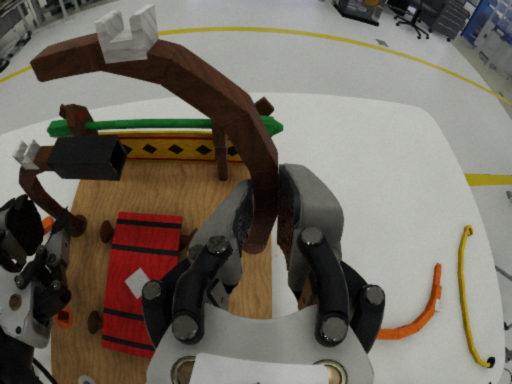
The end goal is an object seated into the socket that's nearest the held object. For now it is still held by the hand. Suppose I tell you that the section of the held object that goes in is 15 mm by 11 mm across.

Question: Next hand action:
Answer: Swing the object's upper end 5° down in the image, pivoting on its leading end. Shift the object 0.5 mm left and 8.0 mm up in the image. Then slide it straight in.
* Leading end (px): (256, 239)
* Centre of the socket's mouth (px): (253, 240)
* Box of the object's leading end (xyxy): [248, 234, 264, 245]
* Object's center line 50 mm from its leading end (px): (263, 213)
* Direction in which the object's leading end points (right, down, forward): [-0.09, 0.52, 0.85]
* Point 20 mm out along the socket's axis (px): (255, 234)

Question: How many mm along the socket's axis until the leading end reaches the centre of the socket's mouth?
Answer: Can't tell exactly at this size: probably 17 to 42 mm. A closer look would help.
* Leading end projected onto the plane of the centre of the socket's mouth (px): (253, 248)
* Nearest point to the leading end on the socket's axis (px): (256, 230)
